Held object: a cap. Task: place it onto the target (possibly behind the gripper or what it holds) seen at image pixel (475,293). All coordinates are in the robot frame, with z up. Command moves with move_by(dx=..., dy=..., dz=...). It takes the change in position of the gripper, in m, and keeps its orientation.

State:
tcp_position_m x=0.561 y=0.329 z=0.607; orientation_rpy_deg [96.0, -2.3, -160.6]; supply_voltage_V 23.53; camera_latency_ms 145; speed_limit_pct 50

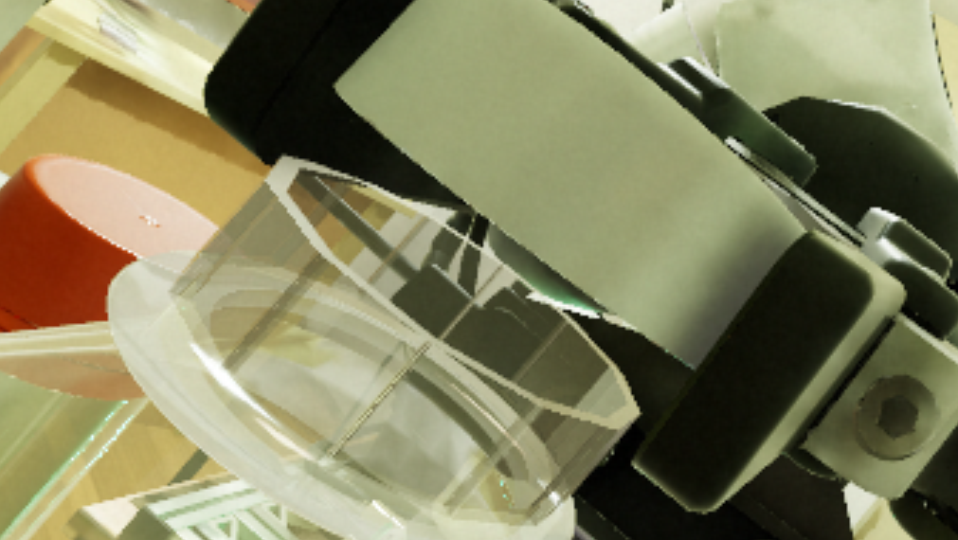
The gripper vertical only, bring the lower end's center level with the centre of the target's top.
move_by(dx=0.000, dy=0.000, dz=-0.007)

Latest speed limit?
50%

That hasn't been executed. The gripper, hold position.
move_by(dx=0.000, dy=0.000, dz=0.000)
